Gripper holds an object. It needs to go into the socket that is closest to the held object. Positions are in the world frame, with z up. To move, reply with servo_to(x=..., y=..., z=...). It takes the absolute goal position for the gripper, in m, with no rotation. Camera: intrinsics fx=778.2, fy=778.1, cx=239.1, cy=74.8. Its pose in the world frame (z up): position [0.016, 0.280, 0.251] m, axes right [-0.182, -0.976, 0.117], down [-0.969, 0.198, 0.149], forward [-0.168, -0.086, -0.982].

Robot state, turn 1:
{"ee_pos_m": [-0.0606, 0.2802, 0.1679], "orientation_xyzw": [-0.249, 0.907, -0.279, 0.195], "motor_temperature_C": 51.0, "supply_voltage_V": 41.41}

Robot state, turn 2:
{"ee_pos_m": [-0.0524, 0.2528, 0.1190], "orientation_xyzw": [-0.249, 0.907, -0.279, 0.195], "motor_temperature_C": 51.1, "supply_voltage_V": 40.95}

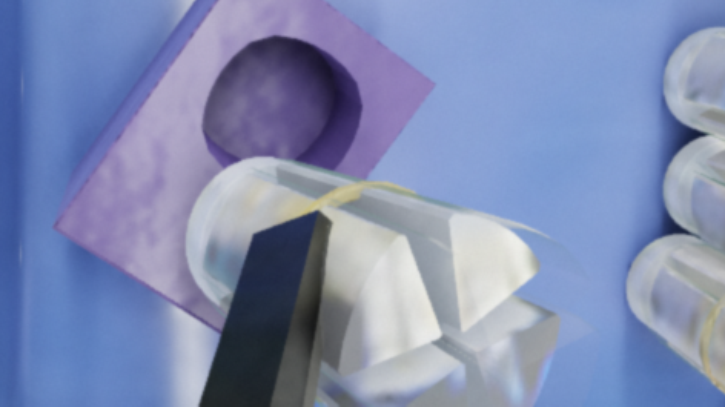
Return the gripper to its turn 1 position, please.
servo_to(x=-0.0606, y=0.2802, z=0.1679)

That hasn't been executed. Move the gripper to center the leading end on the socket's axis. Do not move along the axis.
servo_to(x=-0.0316, y=0.2385, z=0.1190)

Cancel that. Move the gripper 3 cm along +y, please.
servo_to(x=-0.0524, y=0.2828, z=0.1190)
